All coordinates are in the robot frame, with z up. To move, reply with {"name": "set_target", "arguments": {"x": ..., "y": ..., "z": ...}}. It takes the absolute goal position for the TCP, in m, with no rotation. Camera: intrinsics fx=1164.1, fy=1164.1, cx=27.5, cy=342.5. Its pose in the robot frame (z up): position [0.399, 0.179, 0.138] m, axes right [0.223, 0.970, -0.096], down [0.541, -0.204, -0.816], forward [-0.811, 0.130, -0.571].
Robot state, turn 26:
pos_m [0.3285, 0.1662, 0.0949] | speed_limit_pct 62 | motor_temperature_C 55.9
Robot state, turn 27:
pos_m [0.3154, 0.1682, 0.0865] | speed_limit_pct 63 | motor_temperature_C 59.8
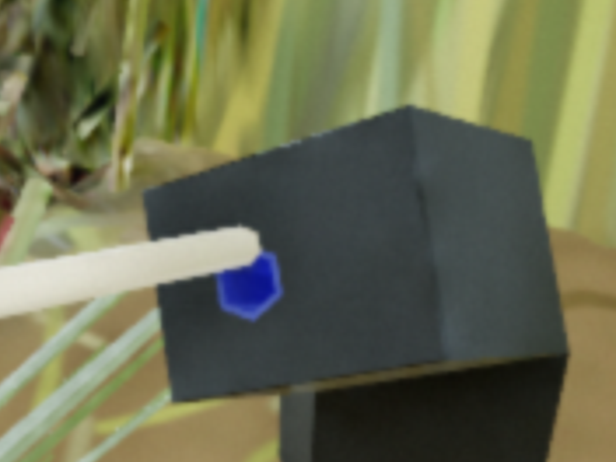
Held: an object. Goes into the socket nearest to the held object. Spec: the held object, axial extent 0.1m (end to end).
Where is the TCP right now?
[0.3154, 0.1682, 0.0865]
